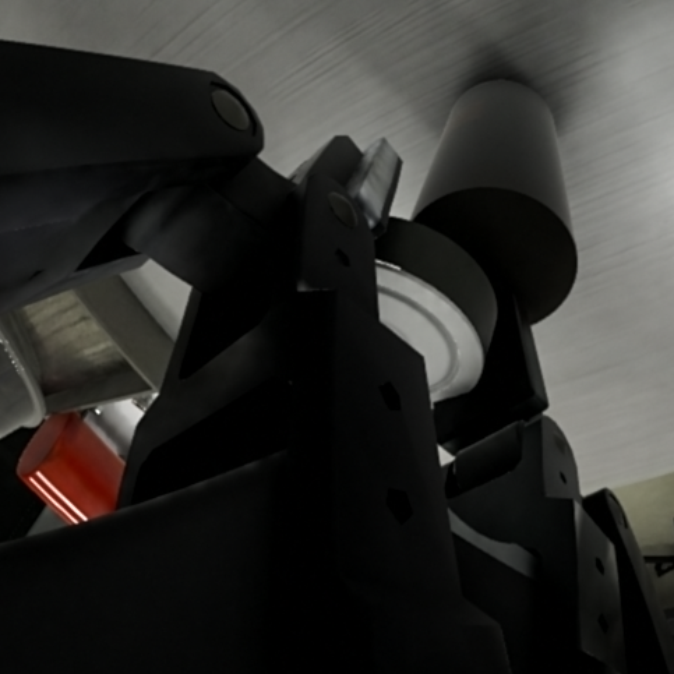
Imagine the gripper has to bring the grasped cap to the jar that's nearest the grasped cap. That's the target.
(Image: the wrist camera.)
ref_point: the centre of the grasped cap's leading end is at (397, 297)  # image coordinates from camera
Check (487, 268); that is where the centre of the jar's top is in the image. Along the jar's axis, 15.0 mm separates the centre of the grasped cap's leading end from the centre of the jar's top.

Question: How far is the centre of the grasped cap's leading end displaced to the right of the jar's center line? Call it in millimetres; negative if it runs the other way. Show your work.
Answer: Leading end at (397, 297), jar at (487, 268)
Gap along the axis ≈ 15.0 mm
Pushed straight on, it lands at (411, 256)
Its miss has a component of 76.9 px left
Scale that way ≈ 4.46 px/mm
Offset = 76.9 / 4.46 = 17.2 mm
Answer: -17.2

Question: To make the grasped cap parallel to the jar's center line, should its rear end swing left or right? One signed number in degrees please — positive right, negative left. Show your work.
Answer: Leading end at (397, 297)
10 mm back along its center line: (380, 332)
If it were straight, that would be at (386, 329)
The difference has a component of 5.5 px left
At about 5.31 px/mm, that's 5.5 / 5.31 = 1.0 mm
Its rear end leans asin(1.0 / 10) = 6° that way, so its leading end points right
Answer: 6

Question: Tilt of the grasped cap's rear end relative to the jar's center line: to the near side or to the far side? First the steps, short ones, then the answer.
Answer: If it were straight, the grasped cap would be seen about 41° from end-on
It's seen about 49° from end-on
Its rear end leans 49 - 41 = 8° to the far side, so its leading end points to the near side
Answer: far side
